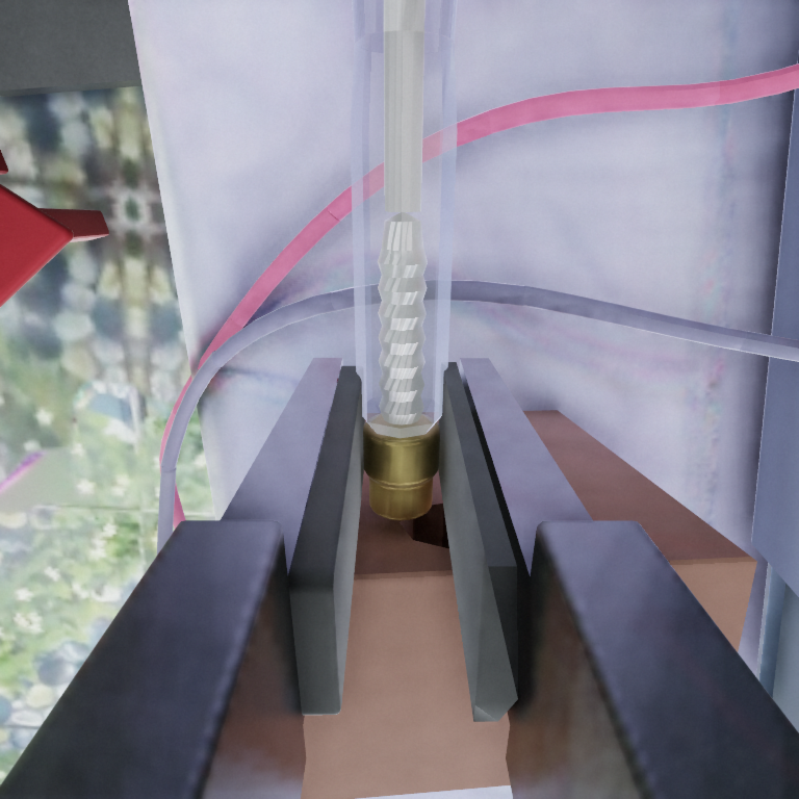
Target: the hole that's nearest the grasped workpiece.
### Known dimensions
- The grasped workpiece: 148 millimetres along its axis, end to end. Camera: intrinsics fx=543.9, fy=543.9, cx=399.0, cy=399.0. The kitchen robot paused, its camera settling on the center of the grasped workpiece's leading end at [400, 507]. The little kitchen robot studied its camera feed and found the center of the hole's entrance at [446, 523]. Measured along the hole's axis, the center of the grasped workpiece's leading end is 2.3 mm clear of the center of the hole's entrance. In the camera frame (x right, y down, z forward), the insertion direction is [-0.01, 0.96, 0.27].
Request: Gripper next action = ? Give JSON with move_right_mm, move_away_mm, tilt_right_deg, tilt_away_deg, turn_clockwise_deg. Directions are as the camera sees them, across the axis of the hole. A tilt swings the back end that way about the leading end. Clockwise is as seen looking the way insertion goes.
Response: {"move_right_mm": 6.7, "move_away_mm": -0.2, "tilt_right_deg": 0, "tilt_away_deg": 6, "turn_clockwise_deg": 0}
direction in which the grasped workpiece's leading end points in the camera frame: [0.00, 0.93, 0.36]
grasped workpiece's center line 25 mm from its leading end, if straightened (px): [403, 338]
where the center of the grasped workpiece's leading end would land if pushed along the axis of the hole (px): [400, 521]
